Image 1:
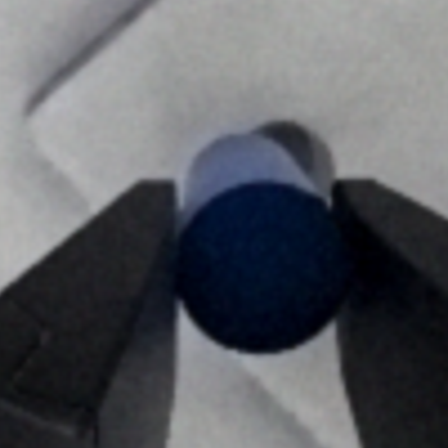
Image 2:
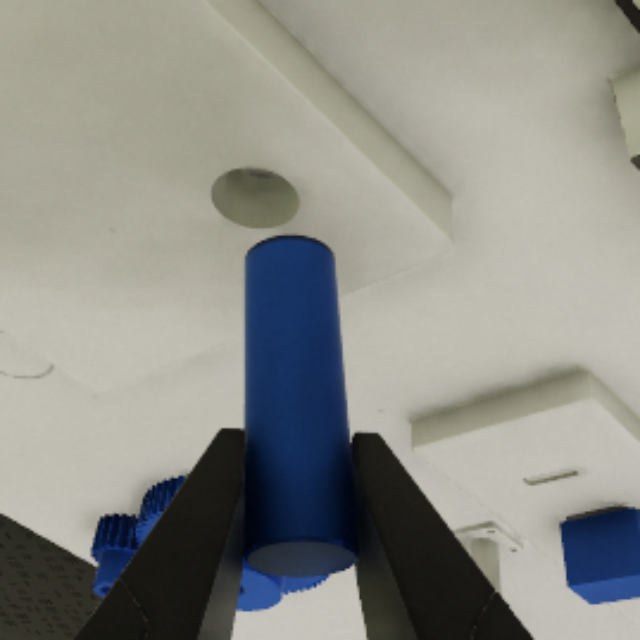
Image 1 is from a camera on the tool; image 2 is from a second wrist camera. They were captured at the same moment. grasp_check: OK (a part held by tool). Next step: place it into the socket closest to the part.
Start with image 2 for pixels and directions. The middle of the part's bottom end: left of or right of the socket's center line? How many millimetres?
Right, 8.0 mm
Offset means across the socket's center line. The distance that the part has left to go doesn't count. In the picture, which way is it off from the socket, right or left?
right
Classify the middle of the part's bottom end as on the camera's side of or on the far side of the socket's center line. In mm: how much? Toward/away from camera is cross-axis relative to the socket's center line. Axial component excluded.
Far side, 0.2 mm
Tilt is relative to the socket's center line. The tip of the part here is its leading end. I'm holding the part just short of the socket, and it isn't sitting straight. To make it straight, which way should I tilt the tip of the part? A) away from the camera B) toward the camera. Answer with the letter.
A
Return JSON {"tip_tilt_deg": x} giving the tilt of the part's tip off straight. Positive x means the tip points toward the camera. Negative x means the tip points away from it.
{"tip_tilt_deg": 4}
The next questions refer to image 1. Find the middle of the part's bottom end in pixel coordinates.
(243, 191)
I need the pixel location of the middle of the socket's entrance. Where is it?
(280, 177)
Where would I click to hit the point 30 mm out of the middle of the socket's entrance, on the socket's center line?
(331, 229)
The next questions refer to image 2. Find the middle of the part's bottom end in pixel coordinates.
(289, 259)
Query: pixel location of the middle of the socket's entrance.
(254, 199)
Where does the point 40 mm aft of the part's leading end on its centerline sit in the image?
(298, 491)
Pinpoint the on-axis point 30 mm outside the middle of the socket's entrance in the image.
(230, 335)
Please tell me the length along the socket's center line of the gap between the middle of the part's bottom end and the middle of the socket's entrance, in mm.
12.4 mm
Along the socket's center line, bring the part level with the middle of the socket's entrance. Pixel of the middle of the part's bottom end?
(296, 207)
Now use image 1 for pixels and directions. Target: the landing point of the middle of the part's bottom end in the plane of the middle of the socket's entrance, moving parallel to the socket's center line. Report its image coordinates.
(228, 172)
